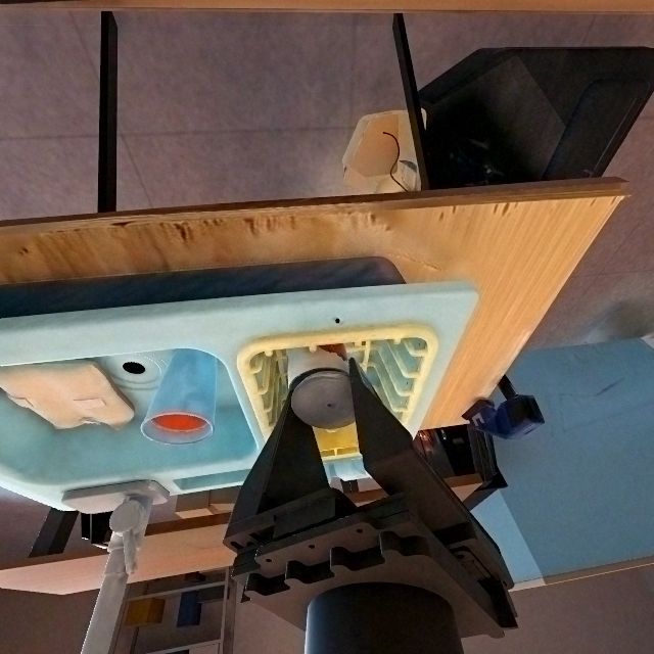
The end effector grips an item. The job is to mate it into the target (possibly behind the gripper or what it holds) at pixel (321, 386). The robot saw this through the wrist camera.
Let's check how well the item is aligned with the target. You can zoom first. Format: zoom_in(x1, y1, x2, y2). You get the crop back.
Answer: zoom_in(270, 300, 390, 420)
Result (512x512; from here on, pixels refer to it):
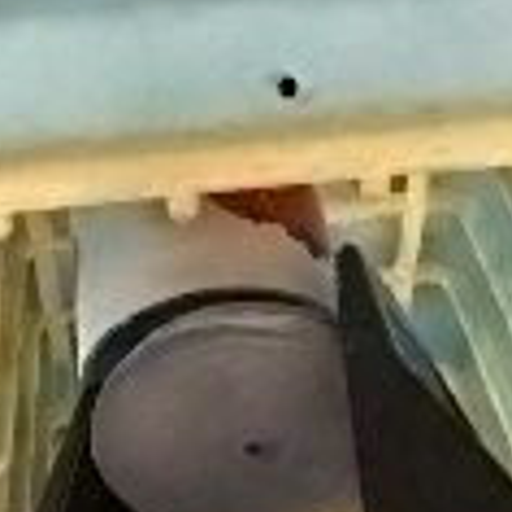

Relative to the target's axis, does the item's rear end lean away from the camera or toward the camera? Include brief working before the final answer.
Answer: If it were straight, the item would be seen about 58° from end-on
It's seen about 46° from end-on
Its rear end leans 58 - 46 = 12° toward the camera, so its leading end points away from the camera
=> Toward

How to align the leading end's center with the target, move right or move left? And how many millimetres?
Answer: 4.3 mm left

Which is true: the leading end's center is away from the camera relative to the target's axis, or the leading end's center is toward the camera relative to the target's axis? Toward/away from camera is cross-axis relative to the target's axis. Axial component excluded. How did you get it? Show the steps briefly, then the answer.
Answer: Leading end at (252, 408), target at (218, 370)
Gap along the axis ≈ 14.5 mm
Pushed straight in, it lands at (239, 327)
Its miss has a component of 38.7 px toward the camera
Scale that way ≈ 3.67 px/mm
Offset = 38.7 / 3.67 = 10.5 mm
=> Toward

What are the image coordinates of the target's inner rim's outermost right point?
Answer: (347, 348)

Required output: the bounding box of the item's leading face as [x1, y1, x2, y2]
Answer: [112, 300, 392, 504]

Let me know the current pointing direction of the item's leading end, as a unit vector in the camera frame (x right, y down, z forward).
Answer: [0.00, -0.53, 0.85]

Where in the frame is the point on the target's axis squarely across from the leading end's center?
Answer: (230, 450)

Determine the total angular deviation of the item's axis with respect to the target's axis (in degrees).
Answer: 15
